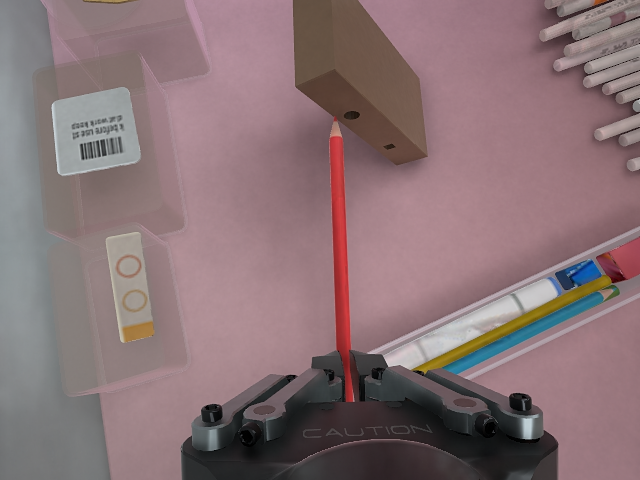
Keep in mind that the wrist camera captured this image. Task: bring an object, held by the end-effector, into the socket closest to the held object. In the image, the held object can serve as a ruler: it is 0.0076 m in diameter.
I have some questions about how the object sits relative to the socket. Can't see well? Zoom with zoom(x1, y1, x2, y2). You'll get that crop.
zoom(280, 80, 380, 180)
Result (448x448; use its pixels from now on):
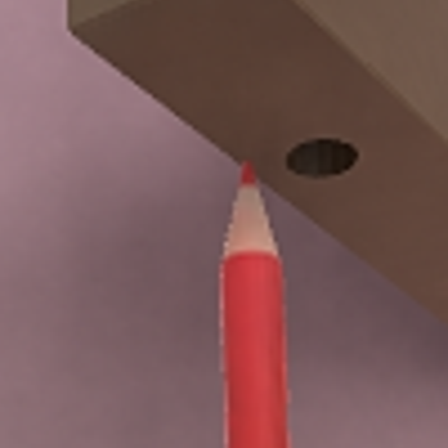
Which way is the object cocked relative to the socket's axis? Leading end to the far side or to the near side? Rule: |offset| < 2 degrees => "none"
Near side
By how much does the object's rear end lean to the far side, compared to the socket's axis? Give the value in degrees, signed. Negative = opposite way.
+4
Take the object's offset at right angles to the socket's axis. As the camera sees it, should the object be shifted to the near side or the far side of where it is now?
the far side
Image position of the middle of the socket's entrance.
(321, 158)
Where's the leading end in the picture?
(247, 162)
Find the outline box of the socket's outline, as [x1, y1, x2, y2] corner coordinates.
[285, 139, 358, 177]
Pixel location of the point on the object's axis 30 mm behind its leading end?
(255, 395)
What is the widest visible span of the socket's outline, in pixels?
73 px
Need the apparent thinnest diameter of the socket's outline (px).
38 px
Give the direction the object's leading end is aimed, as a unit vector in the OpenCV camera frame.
[-0.03, -0.98, 0.19]
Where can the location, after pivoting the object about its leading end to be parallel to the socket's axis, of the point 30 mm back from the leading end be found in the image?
(259, 388)
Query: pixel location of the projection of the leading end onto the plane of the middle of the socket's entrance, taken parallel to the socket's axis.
(246, 148)
